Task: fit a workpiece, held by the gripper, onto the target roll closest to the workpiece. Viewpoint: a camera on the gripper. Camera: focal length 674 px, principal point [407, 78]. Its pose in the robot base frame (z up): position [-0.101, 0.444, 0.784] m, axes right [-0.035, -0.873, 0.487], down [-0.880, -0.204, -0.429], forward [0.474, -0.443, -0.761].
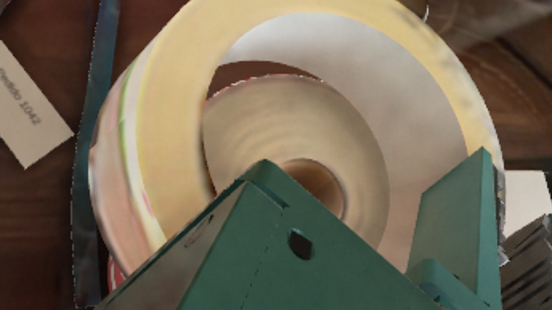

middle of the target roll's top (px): [307, 195]
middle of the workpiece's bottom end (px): [282, 175]
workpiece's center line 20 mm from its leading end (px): [315, 158]
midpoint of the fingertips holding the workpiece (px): [490, 209]
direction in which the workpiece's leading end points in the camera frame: [-0.61, 0.35, 0.71]
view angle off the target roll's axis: 28 deg
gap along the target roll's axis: 16.3 mm
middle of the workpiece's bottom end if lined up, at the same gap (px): [326, 180]
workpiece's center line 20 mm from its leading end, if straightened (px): [306, 153]
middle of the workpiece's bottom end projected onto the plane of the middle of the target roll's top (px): [265, 191]
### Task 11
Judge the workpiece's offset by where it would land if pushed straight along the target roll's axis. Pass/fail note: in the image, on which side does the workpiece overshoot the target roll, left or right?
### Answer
Left
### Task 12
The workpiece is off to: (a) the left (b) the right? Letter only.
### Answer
a
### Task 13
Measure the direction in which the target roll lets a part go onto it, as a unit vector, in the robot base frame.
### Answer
[0.00, 0.00, -1.00]
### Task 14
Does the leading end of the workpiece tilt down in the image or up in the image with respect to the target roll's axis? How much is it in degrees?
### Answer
3 deg up
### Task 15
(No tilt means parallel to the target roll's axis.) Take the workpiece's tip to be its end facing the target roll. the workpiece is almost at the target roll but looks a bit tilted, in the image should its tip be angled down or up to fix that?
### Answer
its tip should be angled down.
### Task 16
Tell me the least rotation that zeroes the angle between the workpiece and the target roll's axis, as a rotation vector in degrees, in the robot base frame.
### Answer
[-9, 3, 0]
